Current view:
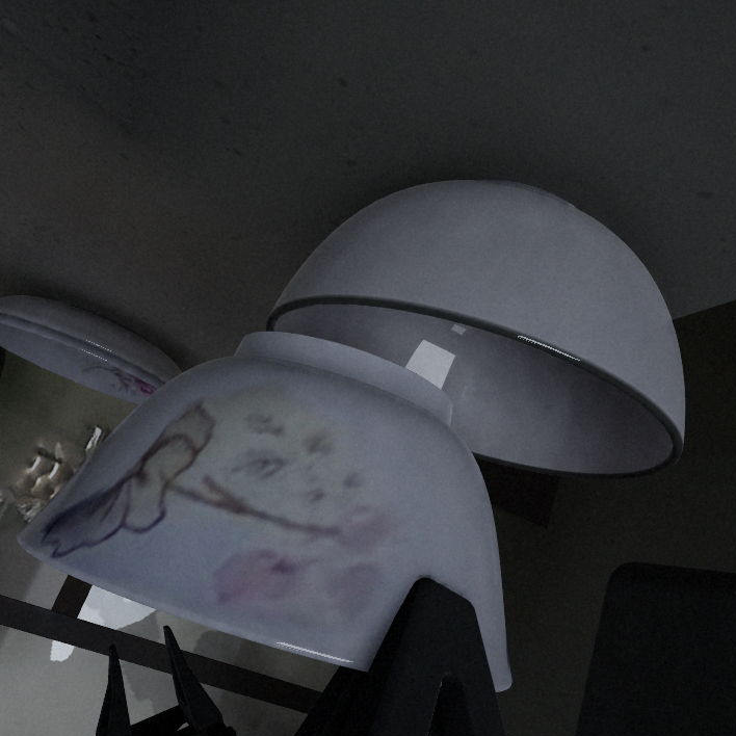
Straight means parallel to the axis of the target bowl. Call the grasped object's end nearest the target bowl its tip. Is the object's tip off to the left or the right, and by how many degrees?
The left, 2°

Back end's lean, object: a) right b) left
a

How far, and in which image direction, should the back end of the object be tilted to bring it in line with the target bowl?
2° to the left

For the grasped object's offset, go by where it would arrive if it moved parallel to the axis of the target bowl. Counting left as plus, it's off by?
31 mm

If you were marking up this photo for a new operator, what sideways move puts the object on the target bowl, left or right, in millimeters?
Right, 31 mm

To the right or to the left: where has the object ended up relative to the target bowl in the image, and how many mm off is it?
To the left, 31 mm

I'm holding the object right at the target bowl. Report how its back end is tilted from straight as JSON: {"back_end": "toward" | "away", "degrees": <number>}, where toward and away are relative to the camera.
{"back_end": "away", "degrees": 2}

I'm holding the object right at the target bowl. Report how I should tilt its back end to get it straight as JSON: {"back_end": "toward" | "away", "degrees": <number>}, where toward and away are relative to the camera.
{"back_end": "toward", "degrees": 2}

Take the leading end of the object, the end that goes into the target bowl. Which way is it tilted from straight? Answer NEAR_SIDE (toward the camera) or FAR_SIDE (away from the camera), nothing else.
NEAR_SIDE

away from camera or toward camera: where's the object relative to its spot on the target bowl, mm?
toward camera, 2 mm
